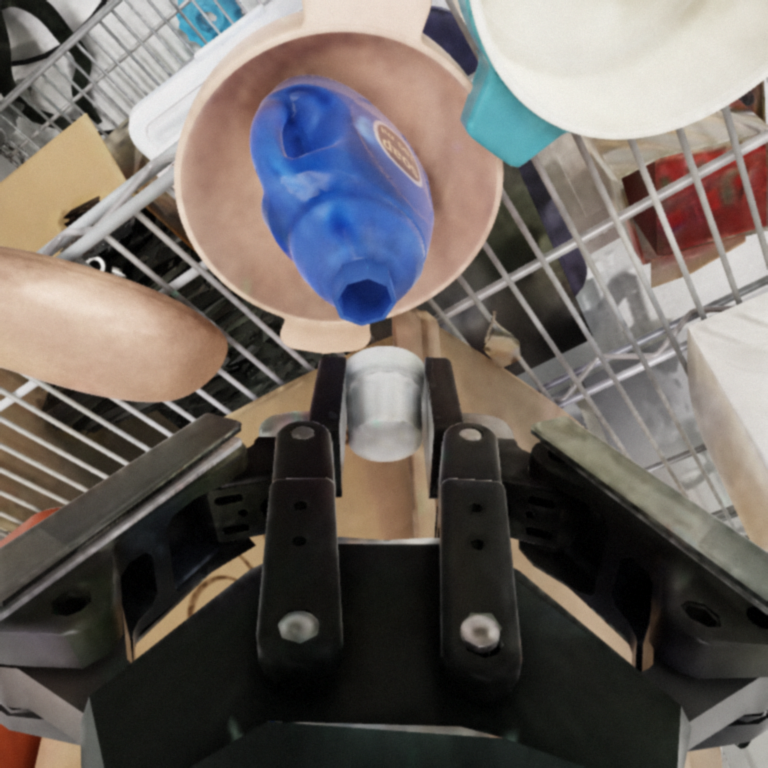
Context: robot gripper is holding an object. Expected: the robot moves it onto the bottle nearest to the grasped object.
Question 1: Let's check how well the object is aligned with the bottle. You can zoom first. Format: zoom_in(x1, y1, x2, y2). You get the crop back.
zoom_in(220, 240, 460, 480)
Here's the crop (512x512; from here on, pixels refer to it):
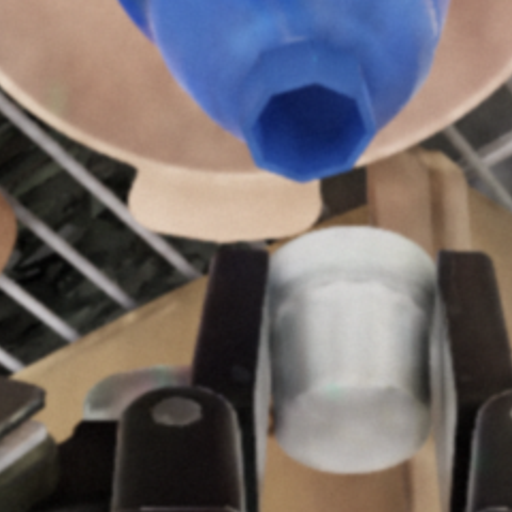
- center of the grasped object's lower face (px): [347, 286]
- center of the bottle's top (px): [309, 130]

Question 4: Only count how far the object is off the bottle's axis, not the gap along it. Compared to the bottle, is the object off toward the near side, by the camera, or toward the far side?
Toward the far side, 4.6 mm.

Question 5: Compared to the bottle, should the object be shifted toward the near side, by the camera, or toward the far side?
Toward the near side, 4.6 mm.

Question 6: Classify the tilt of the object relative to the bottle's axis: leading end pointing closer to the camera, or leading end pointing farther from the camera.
closer

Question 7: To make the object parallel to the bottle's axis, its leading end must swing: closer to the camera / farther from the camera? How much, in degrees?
farther, 4.8°

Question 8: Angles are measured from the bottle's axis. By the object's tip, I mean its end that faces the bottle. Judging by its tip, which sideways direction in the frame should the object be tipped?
Left
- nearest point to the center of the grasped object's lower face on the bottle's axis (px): [327, 264]
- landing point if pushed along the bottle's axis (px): [327, 152]
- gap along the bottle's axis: 27.8 mm
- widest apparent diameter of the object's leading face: 184 px
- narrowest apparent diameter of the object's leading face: 119 px
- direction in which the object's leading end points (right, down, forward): [-0.04, -0.78, 0.63]
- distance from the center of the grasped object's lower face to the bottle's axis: 5.1 mm
